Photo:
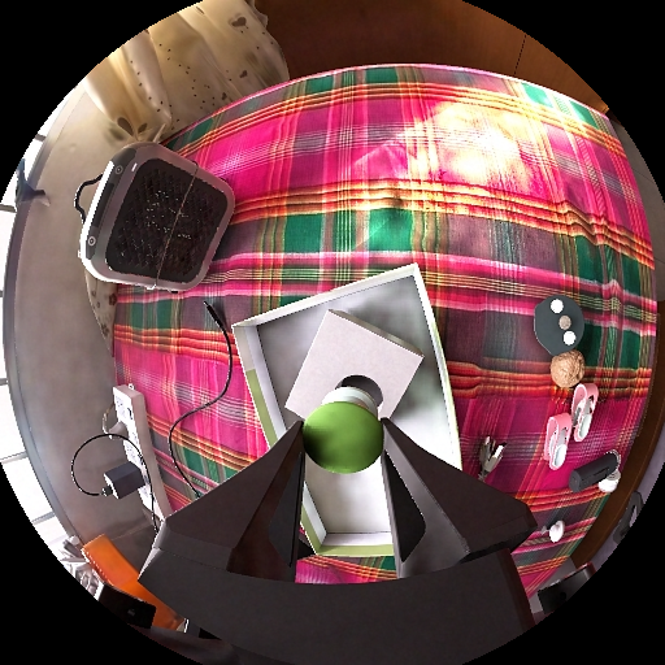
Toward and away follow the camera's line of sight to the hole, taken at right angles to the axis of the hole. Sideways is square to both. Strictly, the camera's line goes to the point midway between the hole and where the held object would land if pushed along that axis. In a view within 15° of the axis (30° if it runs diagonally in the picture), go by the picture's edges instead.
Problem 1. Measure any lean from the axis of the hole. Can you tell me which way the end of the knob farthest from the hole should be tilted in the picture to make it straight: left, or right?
Left
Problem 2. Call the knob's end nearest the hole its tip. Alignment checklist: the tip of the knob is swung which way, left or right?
left
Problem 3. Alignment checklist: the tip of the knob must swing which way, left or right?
right
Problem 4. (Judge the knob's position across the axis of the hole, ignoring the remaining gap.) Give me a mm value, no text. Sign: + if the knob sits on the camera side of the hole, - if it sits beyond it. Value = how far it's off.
2.4
